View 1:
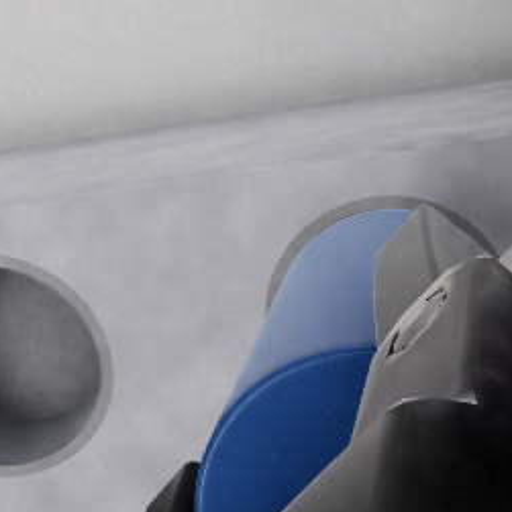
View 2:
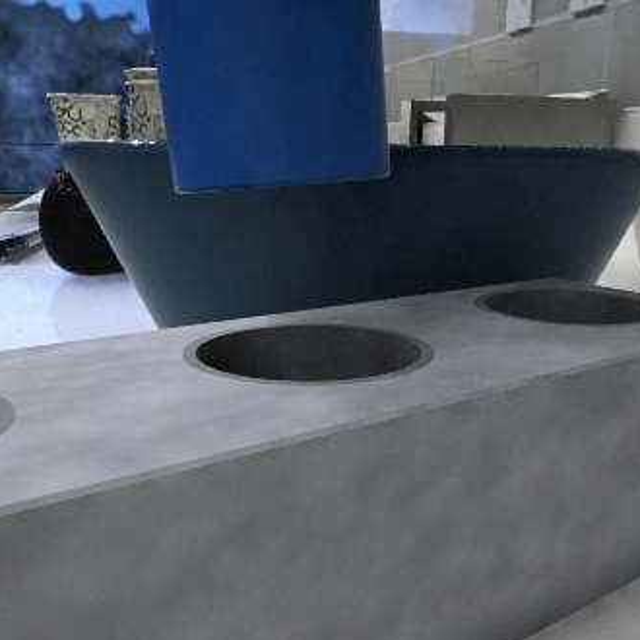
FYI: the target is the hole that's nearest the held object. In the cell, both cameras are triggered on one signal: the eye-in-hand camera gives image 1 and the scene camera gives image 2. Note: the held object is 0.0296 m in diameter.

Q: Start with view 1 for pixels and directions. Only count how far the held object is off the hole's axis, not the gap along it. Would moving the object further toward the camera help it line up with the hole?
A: No
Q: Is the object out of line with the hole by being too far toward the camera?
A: Yes
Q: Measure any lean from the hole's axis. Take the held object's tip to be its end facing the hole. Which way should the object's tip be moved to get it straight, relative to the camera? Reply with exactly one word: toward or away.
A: toward
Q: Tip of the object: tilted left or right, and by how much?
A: Right by 3°
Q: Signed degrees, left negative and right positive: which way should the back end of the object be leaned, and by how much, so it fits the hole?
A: +3°
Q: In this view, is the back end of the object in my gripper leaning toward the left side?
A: Yes
